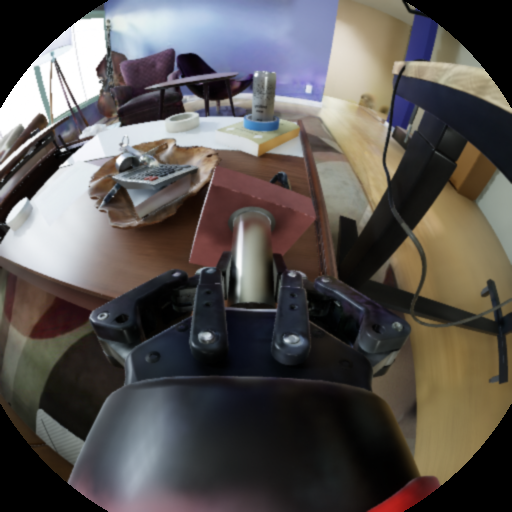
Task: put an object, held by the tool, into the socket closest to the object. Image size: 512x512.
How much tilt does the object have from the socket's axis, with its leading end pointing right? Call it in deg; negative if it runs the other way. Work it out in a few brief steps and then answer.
Leading end at (252, 225)
50 mm back along its center line: (251, 275)
If it were straight, that would be at (252, 277)
The difference has a component of 0.6 px left
At about 1.41 px/mm, that's 0.6 / 1.41 = 0.4 mm
Its rear end leans asin(0.4 / 50) = 0° that way
Final answer: 0

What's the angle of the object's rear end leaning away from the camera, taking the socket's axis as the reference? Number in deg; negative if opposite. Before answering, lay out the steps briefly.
If it were straight, the object would be seen about 47° from end-on
It's seen about 44° from end-on
Its rear end leans 47 - 44 = 3° towards the camera, so its leading end points away from the camera
Final answer: -3

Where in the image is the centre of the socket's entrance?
(251, 224)

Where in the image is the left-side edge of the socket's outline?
(232, 224)

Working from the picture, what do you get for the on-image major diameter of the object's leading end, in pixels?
37

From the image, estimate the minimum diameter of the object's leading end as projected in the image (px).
26

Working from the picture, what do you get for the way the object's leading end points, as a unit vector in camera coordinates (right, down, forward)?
[-0.01, -0.80, 0.60]

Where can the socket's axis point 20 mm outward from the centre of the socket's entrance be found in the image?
(251, 242)

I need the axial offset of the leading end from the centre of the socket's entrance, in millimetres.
1.8

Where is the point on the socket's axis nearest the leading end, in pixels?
(251, 225)

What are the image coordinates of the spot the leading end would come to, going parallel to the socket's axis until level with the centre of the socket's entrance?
(252, 224)
